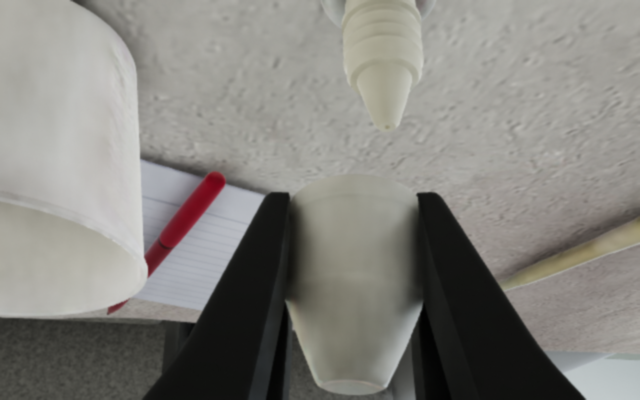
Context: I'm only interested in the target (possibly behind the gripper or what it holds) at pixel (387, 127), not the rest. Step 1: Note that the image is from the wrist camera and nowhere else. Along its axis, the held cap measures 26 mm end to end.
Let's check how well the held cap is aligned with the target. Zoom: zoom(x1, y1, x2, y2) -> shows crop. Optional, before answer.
zoom(190, 30, 560, 400)
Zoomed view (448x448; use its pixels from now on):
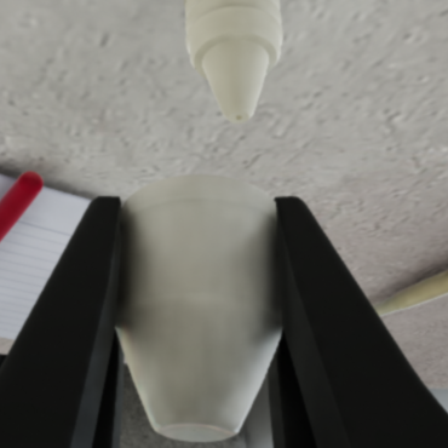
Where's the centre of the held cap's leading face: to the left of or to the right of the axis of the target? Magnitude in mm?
5.8 mm left
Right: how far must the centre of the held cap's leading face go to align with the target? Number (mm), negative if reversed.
+5.8
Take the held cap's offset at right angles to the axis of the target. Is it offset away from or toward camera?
Toward
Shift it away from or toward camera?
Away
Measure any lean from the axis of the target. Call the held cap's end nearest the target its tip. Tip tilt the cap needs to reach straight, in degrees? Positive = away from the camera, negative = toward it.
-3.4°
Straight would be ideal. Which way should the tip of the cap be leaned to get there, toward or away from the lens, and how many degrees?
Toward the lens, 3.4°
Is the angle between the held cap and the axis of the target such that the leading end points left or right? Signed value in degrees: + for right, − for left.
+4.2
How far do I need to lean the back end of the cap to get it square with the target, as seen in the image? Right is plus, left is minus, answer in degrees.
4.2°
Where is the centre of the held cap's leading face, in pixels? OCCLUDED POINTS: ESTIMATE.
(200, 217)
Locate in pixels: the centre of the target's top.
(239, 117)
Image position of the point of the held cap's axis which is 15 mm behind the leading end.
(197, 334)
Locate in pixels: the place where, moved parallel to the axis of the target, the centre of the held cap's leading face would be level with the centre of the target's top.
(194, 112)
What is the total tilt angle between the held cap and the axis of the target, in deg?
5.4
